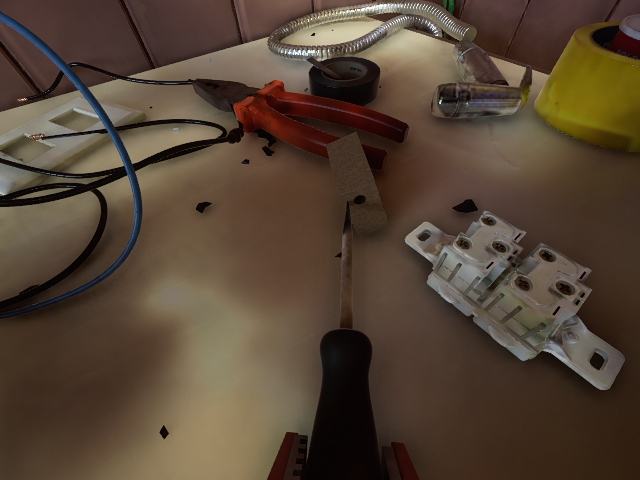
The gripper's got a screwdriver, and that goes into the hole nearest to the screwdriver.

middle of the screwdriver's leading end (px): (348, 203)
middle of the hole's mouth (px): (359, 199)
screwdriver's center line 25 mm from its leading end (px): (347, 245)
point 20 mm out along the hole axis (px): (369, 231)
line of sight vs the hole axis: 47°
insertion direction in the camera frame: [-0.13, -0.79, 0.61]
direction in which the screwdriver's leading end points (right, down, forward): [0.07, -0.81, 0.58]
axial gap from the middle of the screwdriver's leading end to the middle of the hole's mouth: 1 mm
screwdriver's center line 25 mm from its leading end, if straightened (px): (359, 243)
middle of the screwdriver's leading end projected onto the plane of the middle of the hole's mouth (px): (347, 202)
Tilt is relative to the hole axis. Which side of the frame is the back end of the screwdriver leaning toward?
Left
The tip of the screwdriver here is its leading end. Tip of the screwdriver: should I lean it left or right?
Left.
